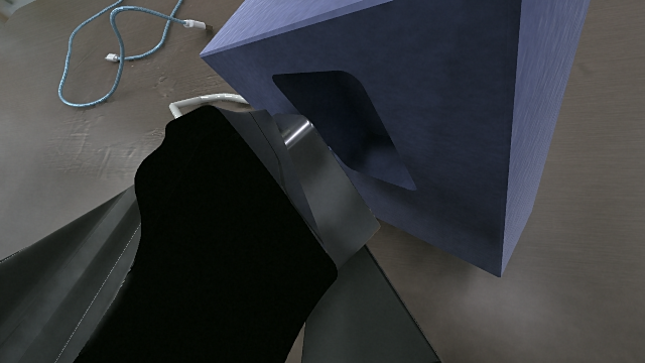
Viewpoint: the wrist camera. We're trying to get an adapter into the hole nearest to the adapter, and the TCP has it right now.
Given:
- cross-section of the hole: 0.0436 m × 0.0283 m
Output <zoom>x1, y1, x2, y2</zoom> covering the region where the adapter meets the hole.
<zoom>190, 10, 440, 260</zoom>
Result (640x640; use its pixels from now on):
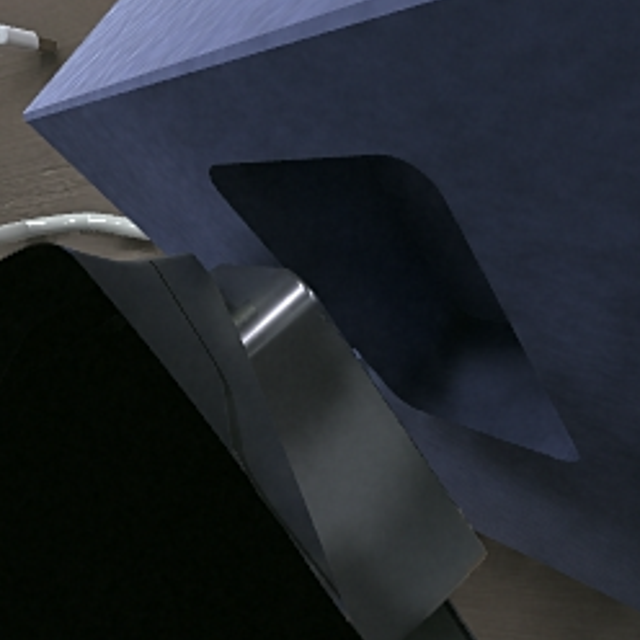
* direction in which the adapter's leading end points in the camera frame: [0.72, -0.67, 0.17]
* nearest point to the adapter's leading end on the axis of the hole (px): (370, 389)
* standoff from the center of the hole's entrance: 7.4 mm
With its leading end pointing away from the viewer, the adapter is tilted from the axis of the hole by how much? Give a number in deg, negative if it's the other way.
1
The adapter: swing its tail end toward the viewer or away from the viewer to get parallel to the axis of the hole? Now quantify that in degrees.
away, 1 deg
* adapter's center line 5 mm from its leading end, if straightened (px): (333, 442)
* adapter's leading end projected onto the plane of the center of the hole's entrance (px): (387, 359)
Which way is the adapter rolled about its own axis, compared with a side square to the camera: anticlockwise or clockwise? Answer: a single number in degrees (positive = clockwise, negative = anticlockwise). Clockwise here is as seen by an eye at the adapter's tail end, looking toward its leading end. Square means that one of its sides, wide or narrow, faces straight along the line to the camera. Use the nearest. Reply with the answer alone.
29
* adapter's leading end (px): (355, 408)
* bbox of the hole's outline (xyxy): [195, 151, 586, 468]
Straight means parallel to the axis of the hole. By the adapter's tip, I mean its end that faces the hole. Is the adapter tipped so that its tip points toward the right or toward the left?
Its tip points toward the right.
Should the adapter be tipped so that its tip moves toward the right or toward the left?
Its tip should move toward the left.
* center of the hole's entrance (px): (408, 330)
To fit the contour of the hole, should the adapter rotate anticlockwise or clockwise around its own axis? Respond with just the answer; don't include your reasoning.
clockwise
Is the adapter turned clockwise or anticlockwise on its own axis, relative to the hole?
anticlockwise
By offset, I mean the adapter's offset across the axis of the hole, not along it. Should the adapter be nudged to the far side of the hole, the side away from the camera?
No
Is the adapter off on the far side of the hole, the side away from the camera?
Yes
